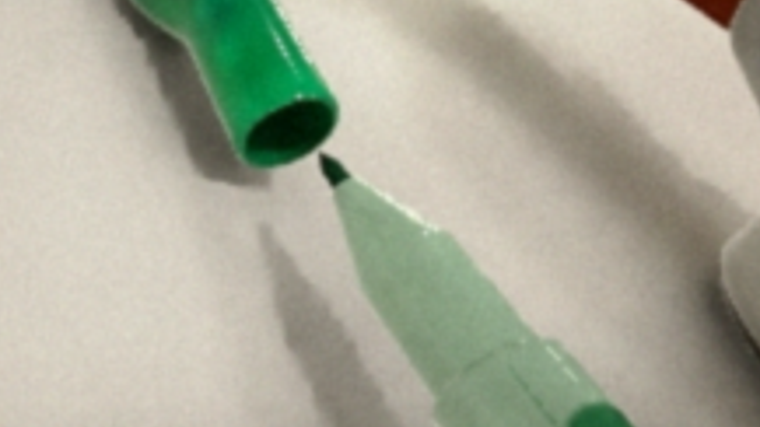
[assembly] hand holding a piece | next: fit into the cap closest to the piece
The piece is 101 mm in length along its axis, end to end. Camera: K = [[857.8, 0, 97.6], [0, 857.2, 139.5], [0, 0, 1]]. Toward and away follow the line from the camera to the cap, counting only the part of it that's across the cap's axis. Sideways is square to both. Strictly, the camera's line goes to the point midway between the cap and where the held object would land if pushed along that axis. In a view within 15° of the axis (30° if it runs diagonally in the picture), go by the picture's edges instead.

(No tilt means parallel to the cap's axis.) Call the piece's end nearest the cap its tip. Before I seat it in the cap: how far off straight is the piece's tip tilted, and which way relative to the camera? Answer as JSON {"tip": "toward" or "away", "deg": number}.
{"tip": "away", "deg": 5}

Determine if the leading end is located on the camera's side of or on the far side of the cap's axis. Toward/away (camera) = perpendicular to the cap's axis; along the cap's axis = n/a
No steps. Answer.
Camera's side

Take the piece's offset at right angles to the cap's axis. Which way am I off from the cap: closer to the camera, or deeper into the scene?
Closer to the camera.

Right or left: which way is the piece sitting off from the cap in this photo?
right

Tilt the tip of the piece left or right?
Right

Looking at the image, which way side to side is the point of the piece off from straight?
Left
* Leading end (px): (318, 151)
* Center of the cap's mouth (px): (289, 133)
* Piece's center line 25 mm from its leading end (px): (497, 384)
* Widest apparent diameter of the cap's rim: 97 px
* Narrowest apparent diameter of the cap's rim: 52 px
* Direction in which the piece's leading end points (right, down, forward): [-0.32, -0.64, 0.70]
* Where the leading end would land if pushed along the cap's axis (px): (301, 120)
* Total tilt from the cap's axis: 8 deg
